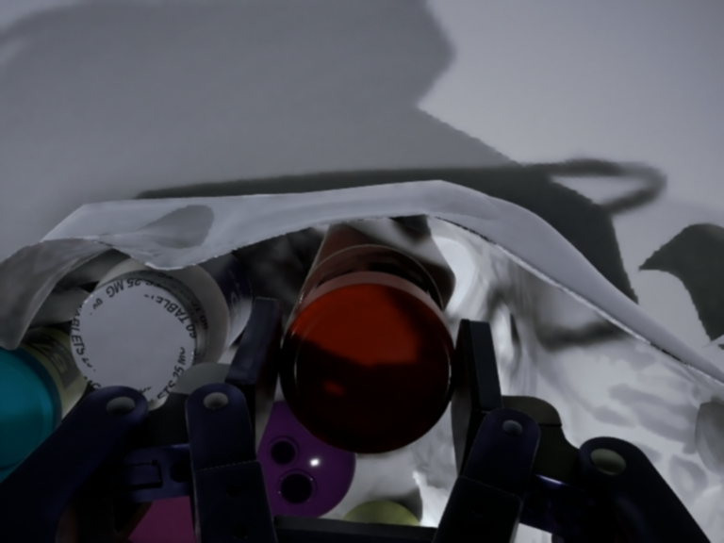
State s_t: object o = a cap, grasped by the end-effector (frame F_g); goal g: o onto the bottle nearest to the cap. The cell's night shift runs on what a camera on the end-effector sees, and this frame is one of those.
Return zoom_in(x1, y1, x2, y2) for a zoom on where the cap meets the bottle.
zoom_in(230, 240, 510, 520)
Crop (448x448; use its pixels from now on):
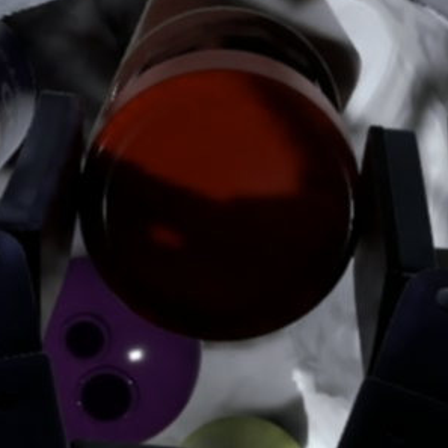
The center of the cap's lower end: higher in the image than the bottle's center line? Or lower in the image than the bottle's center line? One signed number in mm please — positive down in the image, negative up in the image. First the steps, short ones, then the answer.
Leading end at (221,182), bottle at (223,140)
Gap along the axis ≈ 12.9 mm
Pushed straight on, it lands at (221,162)
Its miss has a component of 21.4 px down in the image
Scale that way ≈ 5.7 px/mm
Offset = 21.4 / 5.7 = 3.8 mm
Answer: +3.8
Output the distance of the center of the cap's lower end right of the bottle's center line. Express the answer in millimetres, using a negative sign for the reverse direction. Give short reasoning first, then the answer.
Leading end at (221,182), bottle at (223,140)
Gap along the axis ≈ 12.9 mm
Pushed straight on, it lands at (221,162)
Its miss has a component of 2.4 px left
Scale that way ≈ 5.86 px/mm
Offset = 2.4 / 5.86 = 0.4 mm
Answer: -0.4
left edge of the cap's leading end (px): (85,182)
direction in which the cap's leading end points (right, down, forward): [0.01, -0.21, 0.98]
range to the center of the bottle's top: 22.5 cm
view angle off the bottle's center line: 14°
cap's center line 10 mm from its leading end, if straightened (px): (220,199)
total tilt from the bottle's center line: 2°
